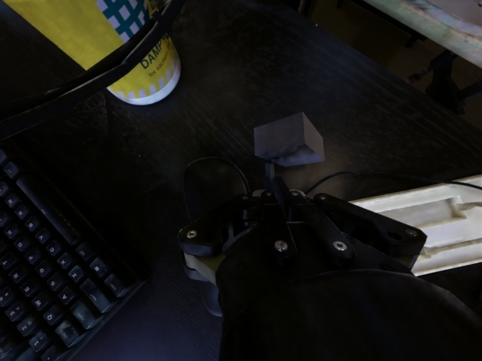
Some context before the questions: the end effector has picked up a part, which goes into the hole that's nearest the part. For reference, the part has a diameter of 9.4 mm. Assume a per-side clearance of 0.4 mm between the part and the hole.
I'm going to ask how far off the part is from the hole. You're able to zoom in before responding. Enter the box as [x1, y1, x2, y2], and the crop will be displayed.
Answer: [210, 130, 310, 230]
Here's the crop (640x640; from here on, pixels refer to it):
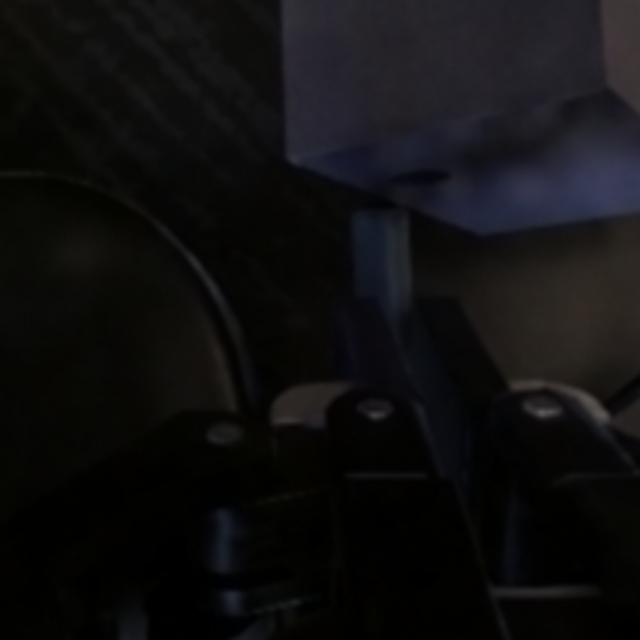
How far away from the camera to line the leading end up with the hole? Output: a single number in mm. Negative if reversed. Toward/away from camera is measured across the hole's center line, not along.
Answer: -3.2
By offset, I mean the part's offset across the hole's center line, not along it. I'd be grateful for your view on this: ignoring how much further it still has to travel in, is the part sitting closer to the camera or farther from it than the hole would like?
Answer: farther
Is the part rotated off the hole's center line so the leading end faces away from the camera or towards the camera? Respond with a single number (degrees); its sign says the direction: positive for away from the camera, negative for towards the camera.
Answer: -1
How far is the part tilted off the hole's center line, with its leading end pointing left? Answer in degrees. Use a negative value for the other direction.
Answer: 0
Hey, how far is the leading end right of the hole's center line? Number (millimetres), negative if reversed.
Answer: -7.0
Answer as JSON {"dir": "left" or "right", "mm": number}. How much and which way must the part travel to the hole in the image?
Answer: {"dir": "right", "mm": 7.0}
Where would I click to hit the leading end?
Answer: (378, 203)
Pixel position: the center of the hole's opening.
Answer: (420, 178)
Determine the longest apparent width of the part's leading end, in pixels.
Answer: 50 px
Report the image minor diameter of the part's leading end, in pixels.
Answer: 11 px
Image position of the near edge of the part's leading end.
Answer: (377, 198)
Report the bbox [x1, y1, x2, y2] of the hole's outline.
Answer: [389, 169, 451, 185]
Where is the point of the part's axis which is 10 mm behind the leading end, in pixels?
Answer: (381, 262)
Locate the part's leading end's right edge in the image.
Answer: (404, 201)
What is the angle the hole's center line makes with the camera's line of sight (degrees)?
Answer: 76 degrees
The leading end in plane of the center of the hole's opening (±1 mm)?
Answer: No
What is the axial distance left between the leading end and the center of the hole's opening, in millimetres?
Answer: 3.0 mm
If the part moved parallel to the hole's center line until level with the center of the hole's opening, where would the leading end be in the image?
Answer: (377, 186)
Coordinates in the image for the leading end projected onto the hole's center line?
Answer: (421, 196)
